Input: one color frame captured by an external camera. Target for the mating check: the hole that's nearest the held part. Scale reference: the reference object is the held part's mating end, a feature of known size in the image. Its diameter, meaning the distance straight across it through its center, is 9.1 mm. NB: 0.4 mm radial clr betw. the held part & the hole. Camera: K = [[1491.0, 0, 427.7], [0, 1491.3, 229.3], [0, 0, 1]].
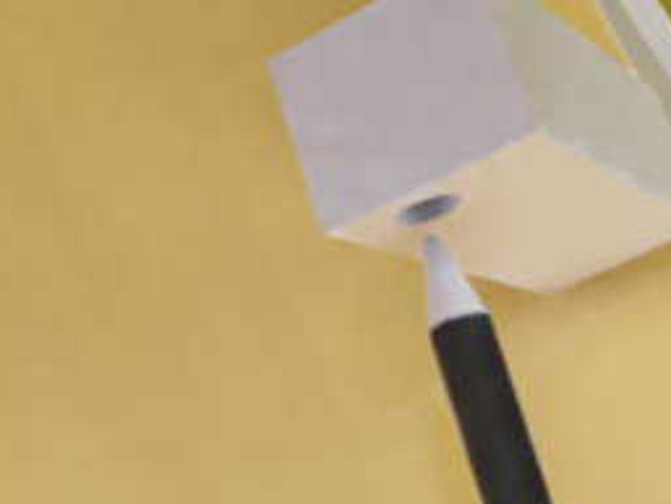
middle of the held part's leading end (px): (429, 233)
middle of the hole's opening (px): (427, 210)
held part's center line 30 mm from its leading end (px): (495, 437)
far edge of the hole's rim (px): (431, 220)
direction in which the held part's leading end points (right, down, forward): [-0.30, -0.92, 0.25]

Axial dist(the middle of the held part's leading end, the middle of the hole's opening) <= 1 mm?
yes
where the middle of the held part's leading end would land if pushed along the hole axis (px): (427, 228)

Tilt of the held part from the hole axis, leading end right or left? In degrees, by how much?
right, 1.3°

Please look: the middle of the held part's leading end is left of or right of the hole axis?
left

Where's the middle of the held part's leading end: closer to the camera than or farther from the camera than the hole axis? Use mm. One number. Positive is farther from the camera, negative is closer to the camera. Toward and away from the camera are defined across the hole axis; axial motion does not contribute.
8.3

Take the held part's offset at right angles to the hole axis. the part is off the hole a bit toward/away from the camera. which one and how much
away, 8.3 mm
